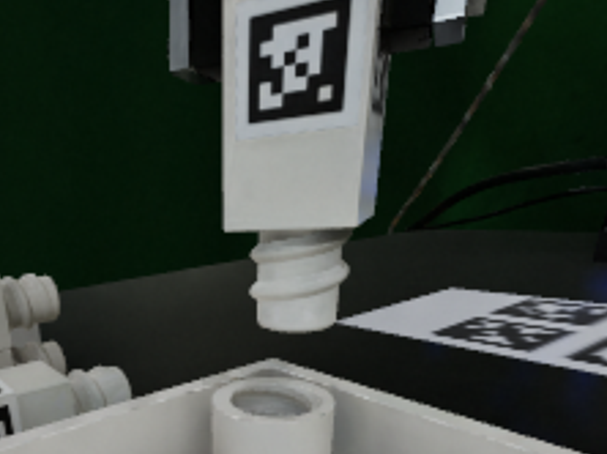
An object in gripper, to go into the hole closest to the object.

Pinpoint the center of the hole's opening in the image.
(273, 399)

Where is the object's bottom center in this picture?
(295, 323)

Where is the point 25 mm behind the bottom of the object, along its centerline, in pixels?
(300, 226)

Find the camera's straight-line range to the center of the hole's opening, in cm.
14.6 cm

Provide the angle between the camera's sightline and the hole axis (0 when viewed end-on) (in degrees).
67

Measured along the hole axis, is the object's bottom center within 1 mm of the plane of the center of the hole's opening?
No

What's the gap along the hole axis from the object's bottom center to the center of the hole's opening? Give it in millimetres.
19 mm

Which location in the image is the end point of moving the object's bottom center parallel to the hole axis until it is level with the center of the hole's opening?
(292, 388)

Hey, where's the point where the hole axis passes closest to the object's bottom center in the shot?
(275, 331)

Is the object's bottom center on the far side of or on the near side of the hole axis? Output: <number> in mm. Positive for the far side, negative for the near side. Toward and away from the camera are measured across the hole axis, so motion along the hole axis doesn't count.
8

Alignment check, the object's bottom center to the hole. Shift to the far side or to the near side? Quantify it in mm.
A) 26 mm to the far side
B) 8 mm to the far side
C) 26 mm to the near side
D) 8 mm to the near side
D

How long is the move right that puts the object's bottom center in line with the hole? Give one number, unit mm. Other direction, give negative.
-5

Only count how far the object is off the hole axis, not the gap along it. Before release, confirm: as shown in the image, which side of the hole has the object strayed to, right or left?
Right
